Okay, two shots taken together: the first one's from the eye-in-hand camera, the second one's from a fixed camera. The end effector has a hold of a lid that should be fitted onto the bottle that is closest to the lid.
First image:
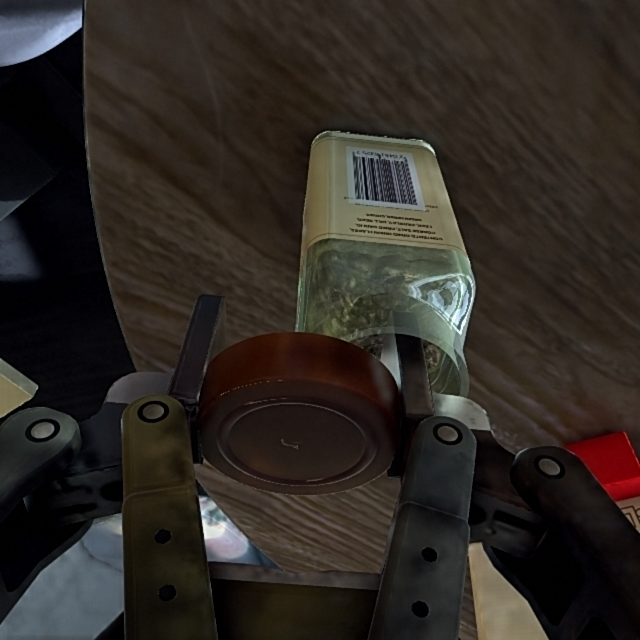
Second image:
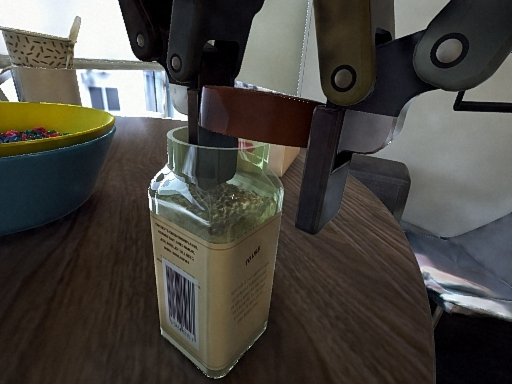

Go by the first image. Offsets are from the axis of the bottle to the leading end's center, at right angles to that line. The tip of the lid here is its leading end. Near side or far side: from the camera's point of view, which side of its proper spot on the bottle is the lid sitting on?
Near side
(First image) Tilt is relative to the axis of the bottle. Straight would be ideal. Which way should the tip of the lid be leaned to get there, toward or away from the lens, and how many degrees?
Away from the lens, 8°
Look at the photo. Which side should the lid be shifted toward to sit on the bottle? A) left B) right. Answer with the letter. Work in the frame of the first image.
B
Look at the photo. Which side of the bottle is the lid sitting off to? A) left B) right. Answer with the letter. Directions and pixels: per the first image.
A
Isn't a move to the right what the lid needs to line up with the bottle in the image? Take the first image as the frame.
Yes
